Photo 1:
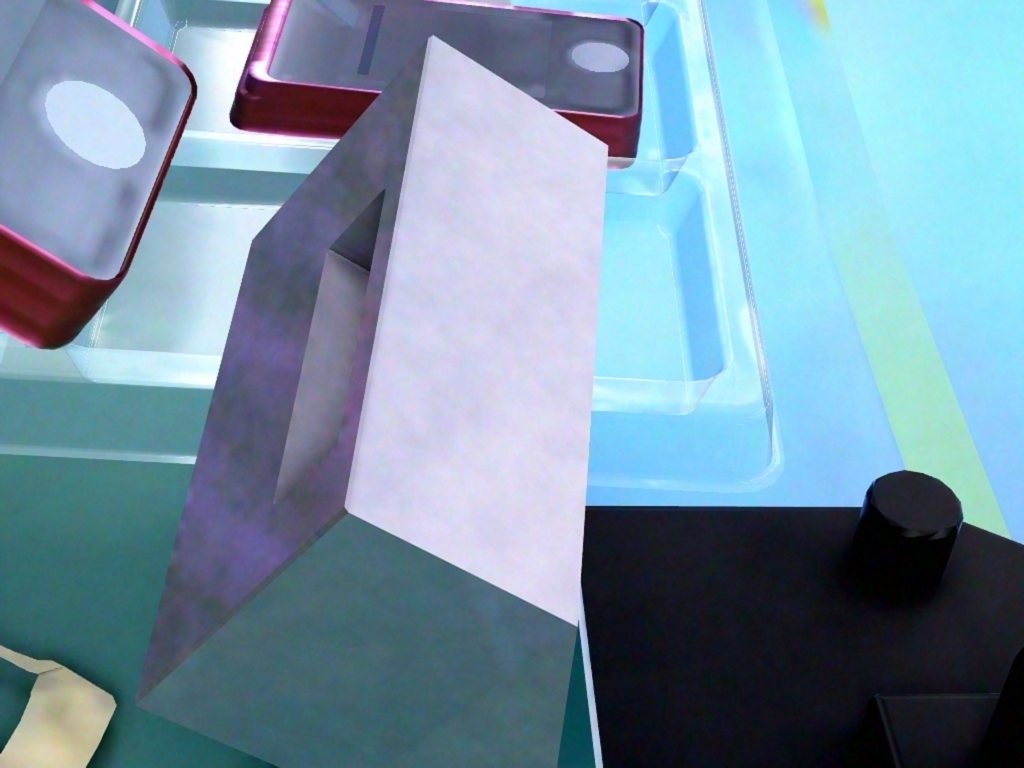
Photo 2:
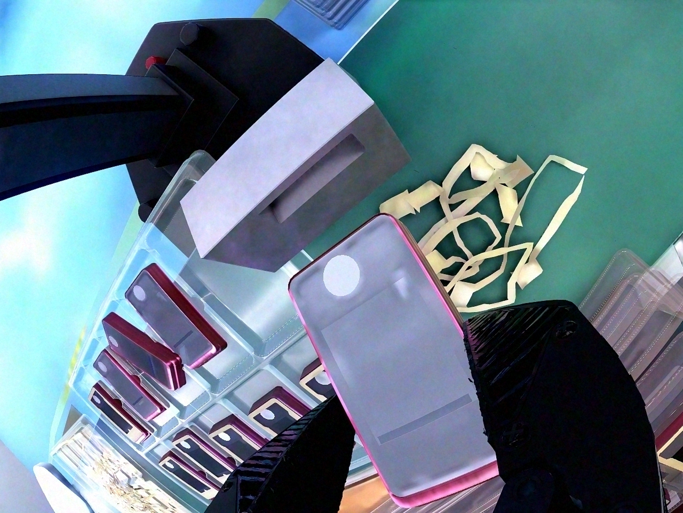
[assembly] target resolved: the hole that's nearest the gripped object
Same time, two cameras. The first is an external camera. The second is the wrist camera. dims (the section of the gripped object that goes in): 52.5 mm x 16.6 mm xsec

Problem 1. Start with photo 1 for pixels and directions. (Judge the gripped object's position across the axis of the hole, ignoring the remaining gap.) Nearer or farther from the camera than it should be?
farther
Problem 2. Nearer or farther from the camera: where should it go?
nearer
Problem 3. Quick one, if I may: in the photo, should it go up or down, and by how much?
Down, 3 mm
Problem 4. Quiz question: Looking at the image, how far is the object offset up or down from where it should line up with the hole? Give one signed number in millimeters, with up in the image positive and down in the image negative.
+3 mm
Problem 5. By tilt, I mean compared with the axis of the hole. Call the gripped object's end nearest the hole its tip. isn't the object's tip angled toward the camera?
yes
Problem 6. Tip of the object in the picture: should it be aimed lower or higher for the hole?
higher
